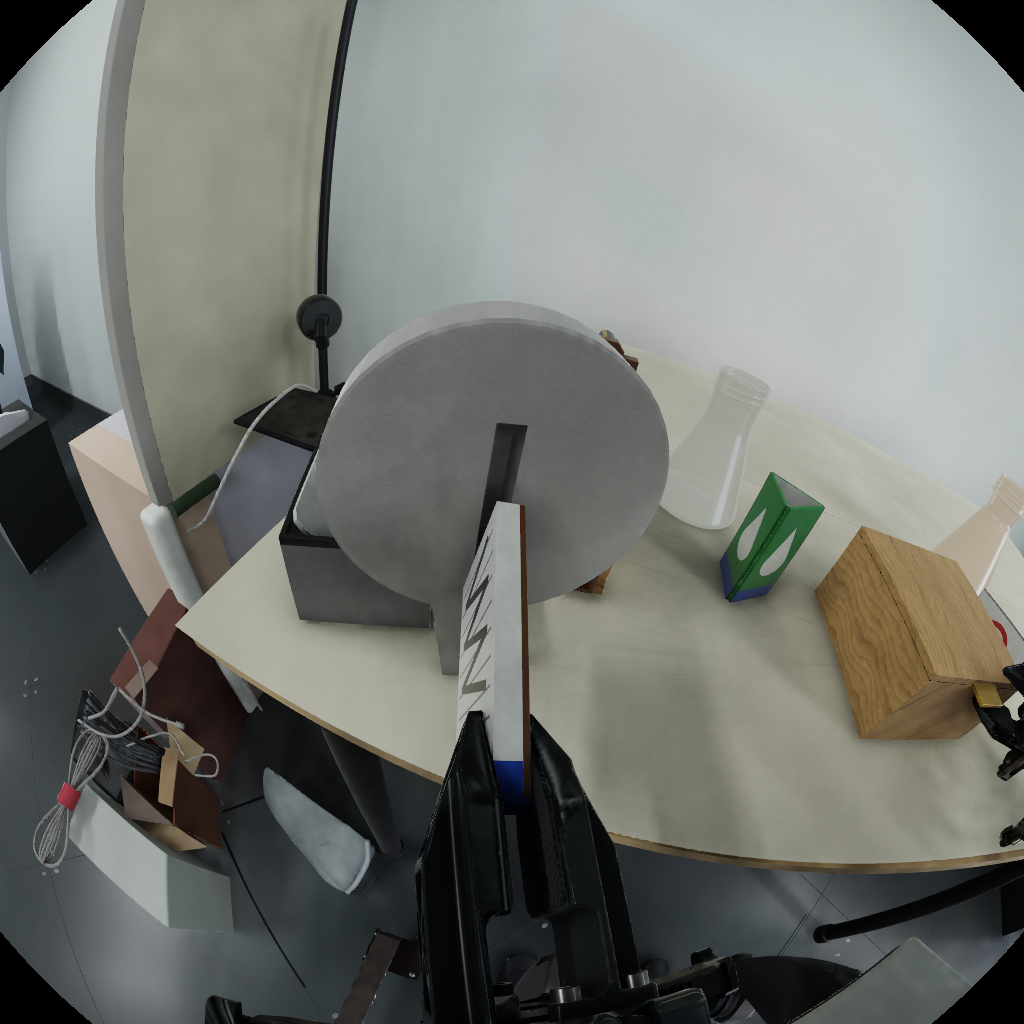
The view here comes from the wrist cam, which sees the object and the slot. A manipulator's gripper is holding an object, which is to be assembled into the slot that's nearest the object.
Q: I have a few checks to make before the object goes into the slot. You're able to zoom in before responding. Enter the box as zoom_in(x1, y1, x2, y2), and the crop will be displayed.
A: zoom_in(190, 250, 750, 810)
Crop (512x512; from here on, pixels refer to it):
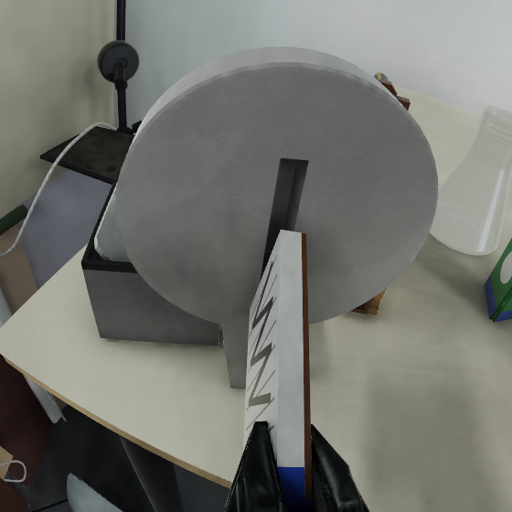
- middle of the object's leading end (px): (274, 276)
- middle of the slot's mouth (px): (281, 227)
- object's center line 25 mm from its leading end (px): (272, 335)
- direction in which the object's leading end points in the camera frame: [0.00, -0.79, 0.61]
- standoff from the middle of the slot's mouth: 9 mm
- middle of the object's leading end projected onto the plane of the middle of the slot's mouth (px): (272, 260)
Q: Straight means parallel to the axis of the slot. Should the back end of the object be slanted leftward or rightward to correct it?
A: It should be slanted rightward.
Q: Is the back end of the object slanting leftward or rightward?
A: It slants leftward.
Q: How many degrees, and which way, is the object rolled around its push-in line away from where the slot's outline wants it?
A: 5° clockwise.
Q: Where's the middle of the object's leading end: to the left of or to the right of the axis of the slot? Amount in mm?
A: left, 6 mm
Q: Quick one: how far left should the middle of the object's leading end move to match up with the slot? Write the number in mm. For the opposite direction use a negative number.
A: -6
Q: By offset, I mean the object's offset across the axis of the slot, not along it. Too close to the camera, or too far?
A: Too far.
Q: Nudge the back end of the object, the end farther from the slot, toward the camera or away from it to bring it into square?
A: Toward the camera
